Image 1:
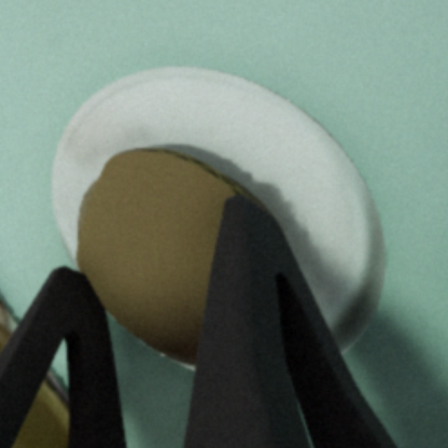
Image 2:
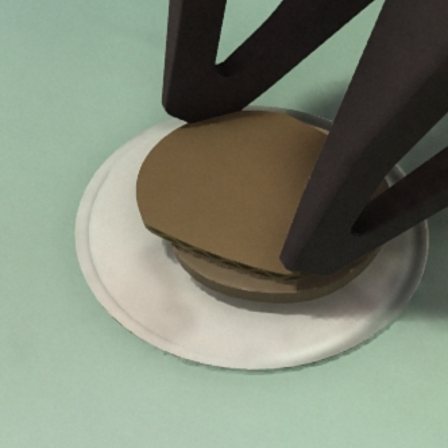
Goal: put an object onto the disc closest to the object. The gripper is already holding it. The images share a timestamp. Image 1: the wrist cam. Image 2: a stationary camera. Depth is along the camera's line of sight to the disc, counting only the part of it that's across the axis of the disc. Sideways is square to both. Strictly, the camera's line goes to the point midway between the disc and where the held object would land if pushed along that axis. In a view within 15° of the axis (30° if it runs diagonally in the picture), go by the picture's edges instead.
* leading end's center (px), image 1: (168, 254)
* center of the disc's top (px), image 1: (174, 268)
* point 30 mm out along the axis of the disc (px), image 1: (104, 352)
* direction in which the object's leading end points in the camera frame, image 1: [0.47, -0.34, 0.81]
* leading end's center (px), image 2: (260, 193)
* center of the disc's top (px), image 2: (280, 197)
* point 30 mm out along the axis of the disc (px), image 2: (275, 96)
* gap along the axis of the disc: 0.0015 m
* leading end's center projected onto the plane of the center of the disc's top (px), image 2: (260, 198)
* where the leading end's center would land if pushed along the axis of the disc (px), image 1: (171, 251)
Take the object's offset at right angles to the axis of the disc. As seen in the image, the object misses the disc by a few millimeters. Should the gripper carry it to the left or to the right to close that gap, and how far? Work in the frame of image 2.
To the right, 4.6 mm
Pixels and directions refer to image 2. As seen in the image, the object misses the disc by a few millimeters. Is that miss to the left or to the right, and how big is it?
To the left, 4.6 mm
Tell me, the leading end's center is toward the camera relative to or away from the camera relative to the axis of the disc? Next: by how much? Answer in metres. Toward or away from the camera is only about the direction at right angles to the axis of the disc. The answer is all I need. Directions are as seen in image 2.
toward, 0.0002 m
